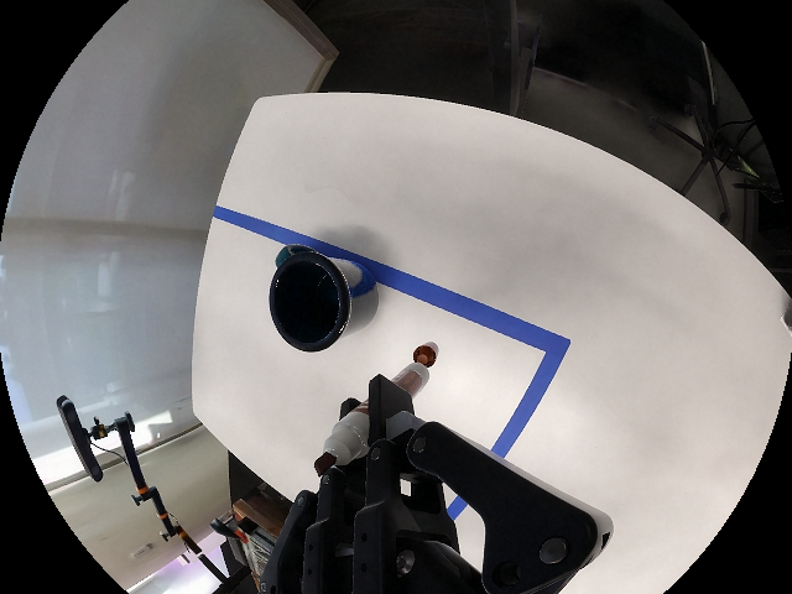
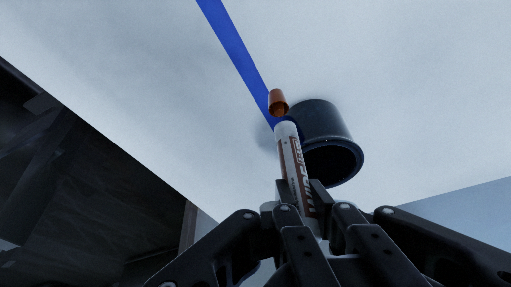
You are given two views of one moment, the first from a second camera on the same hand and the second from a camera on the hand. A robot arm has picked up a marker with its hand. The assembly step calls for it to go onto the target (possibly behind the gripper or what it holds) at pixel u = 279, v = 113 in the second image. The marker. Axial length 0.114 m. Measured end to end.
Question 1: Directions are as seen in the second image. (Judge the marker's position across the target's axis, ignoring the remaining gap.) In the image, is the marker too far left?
No
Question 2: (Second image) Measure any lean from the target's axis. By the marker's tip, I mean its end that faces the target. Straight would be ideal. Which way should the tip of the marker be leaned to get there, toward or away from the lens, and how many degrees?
Away from the lens, 2.4°
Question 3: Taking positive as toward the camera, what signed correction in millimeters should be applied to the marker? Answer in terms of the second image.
-4.0 mm
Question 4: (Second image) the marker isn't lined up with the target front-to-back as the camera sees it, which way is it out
forward, toward the camera
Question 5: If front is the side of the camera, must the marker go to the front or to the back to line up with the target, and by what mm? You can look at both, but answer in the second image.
To the back, 4.0 mm.
